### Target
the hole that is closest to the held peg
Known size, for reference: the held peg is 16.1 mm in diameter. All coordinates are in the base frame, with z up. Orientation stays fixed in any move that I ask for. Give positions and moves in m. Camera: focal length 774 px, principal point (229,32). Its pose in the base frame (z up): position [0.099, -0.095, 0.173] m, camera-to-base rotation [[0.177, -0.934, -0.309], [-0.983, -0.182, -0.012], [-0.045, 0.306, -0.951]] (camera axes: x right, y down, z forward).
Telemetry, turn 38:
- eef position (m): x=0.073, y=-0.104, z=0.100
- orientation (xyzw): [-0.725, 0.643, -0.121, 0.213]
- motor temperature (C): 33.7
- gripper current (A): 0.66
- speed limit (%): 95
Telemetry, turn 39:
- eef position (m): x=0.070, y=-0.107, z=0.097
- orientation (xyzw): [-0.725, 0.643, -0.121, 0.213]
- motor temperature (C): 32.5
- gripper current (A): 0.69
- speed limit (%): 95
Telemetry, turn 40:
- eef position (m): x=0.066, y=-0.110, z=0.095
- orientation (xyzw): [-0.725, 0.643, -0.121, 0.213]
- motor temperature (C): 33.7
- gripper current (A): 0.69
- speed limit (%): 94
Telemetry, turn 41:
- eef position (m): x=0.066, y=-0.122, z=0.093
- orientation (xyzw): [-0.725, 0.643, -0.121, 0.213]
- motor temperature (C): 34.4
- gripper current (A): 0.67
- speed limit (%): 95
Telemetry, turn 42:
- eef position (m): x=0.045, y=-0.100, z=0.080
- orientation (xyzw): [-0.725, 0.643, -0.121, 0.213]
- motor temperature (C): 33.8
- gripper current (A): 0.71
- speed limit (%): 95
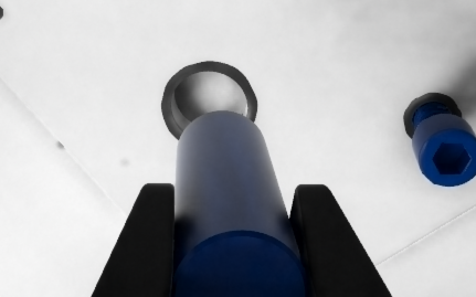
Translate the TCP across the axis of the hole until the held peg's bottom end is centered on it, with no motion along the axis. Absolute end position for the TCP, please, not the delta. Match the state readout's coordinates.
x=0.038, y=-0.096, z=0.080
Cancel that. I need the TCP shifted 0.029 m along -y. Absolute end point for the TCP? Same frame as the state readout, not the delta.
x=0.045, y=-0.129, z=0.080
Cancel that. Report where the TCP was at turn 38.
x=0.073, y=-0.104, z=0.100
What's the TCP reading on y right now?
-0.100
